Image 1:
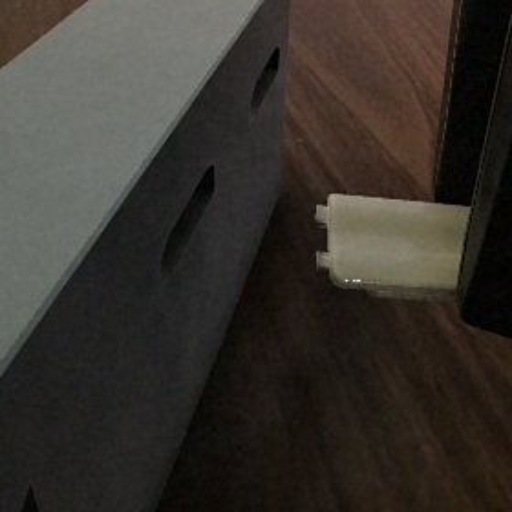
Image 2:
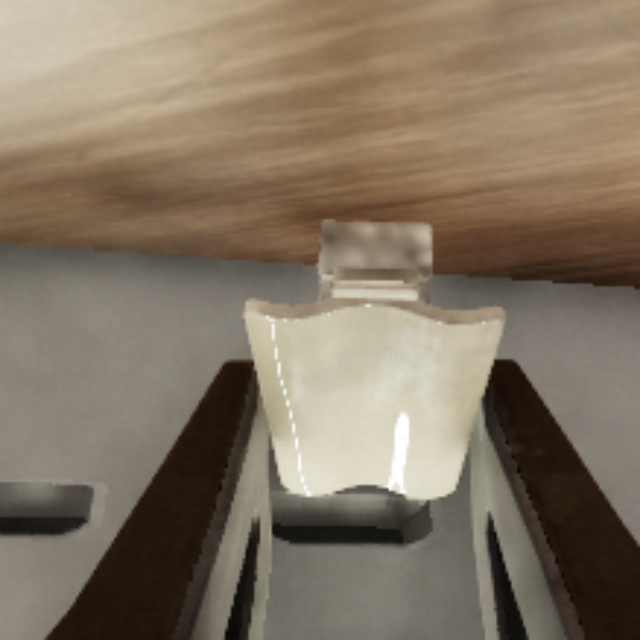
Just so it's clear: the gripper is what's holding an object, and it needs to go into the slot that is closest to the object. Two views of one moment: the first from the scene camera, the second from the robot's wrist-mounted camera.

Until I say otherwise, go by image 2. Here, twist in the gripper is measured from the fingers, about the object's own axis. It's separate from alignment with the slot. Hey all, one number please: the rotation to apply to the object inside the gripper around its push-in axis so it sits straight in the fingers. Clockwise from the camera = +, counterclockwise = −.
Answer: -2.0°
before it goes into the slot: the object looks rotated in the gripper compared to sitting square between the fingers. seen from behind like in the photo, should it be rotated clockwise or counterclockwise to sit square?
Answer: counterclockwise
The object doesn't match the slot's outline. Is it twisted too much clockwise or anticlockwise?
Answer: clockwise
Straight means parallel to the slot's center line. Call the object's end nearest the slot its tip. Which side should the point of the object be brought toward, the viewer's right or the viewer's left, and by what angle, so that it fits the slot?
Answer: The viewer's left, 9.4°
